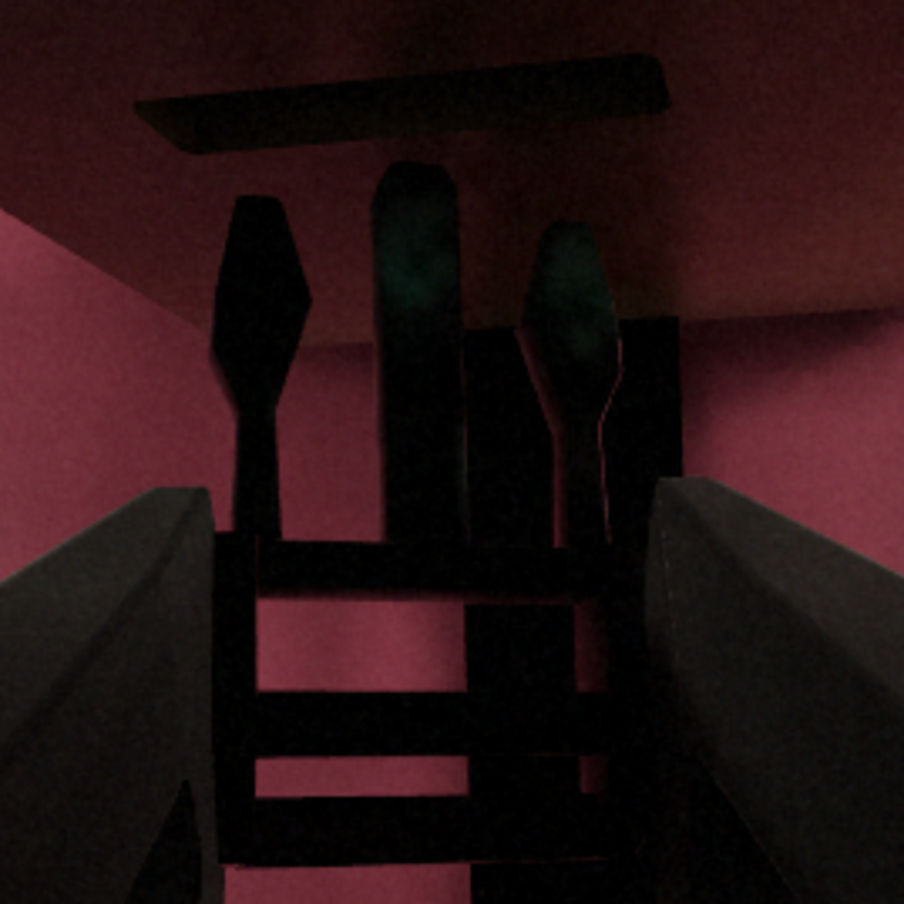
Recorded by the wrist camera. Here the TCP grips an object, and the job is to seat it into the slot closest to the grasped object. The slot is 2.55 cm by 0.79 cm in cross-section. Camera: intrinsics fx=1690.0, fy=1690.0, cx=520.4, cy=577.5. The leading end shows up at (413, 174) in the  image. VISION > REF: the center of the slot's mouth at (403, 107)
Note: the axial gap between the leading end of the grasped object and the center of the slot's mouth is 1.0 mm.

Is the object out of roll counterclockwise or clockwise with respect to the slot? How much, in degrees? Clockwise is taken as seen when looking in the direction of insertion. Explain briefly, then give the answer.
Across its leading end, its midline runs from (374, 170) to (452, 177)
Matched to the slot, that would run from (375, 178) to (452, 169)
So it's rolled about 26° clockwise
Answer: Clockwise, 26°
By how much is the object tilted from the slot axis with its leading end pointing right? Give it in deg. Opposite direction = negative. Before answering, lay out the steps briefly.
Leading end at (413, 174)
30 mm back along its center line: (427, 743)
If it were straight, that would be at (425, 747)
The difference has a component of 2.3 px right
At about 20.01 px/mm, that's 2.3 / 20.01 = 0.1 mm
Its back end leans asin(0.1 / 30) = 0° that way
Answer: 0
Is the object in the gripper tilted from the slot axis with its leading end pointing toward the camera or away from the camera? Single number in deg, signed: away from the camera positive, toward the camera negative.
7
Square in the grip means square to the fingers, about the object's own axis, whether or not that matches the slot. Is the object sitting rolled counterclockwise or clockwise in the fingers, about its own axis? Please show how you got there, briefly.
Across its leading end, its midline runs from (374, 170) to (452, 177)
Square in the fingers, that would run from (374, 174) to (453, 174)
So it's rolled about 12° clockwise
Answer: Clockwise
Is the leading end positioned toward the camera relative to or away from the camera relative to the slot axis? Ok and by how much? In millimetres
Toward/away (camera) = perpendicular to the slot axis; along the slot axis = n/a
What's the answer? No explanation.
Away, 7.1 mm
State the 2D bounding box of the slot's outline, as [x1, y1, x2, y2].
[122, 51, 673, 155]
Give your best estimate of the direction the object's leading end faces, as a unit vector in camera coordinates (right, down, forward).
[-0.04, -0.98, 0.20]
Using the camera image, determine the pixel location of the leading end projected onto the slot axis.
(404, 126)
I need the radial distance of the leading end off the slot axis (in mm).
7.1 mm
